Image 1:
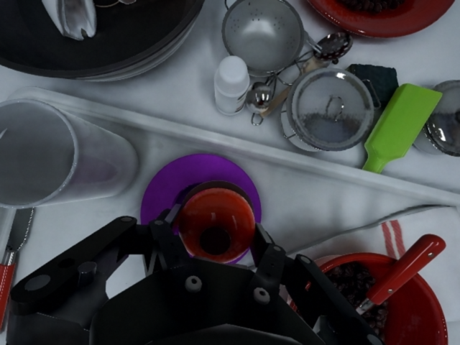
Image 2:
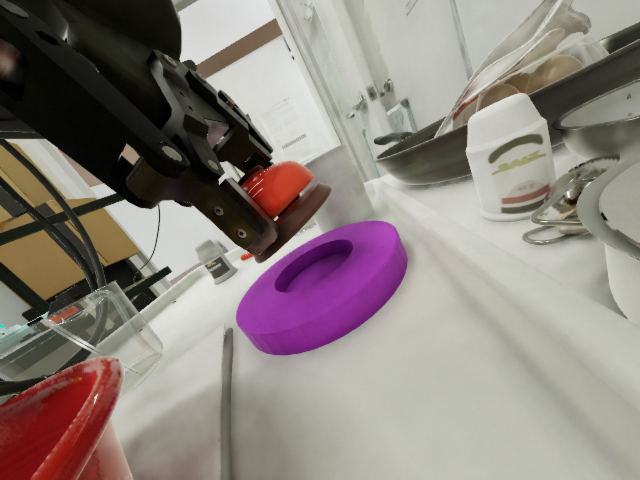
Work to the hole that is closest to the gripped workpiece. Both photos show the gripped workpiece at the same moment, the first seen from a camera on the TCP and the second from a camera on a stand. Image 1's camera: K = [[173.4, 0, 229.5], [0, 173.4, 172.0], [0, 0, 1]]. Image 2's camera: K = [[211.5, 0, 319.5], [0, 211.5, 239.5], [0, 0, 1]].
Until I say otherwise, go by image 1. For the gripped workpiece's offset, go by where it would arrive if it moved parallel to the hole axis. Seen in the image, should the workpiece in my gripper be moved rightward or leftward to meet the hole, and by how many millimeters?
Leftward, 20 mm
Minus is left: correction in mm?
-20 mm
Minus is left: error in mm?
20 mm
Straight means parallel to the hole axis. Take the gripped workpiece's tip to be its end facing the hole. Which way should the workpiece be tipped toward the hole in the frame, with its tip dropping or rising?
dropping
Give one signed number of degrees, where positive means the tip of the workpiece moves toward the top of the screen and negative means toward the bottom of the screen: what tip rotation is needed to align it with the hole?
-16
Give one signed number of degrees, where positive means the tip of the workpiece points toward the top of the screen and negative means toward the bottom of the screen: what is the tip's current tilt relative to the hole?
16
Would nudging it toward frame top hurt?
Yes
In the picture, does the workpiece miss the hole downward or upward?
It misses upward in the picture.
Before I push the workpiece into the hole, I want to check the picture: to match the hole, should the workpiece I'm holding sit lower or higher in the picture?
lower
